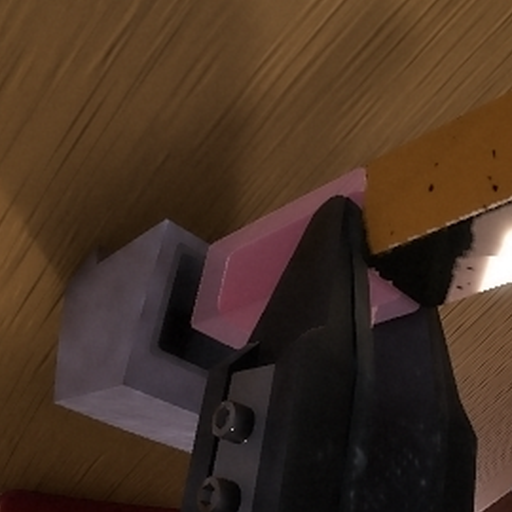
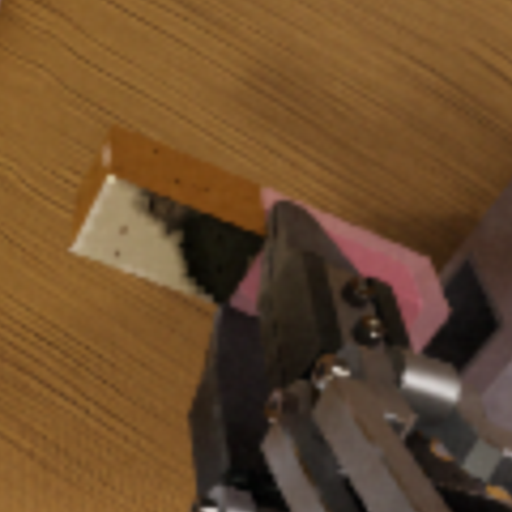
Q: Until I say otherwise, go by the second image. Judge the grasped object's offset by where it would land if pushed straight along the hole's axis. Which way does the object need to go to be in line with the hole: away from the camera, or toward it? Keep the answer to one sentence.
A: It needs to go toward the camera.
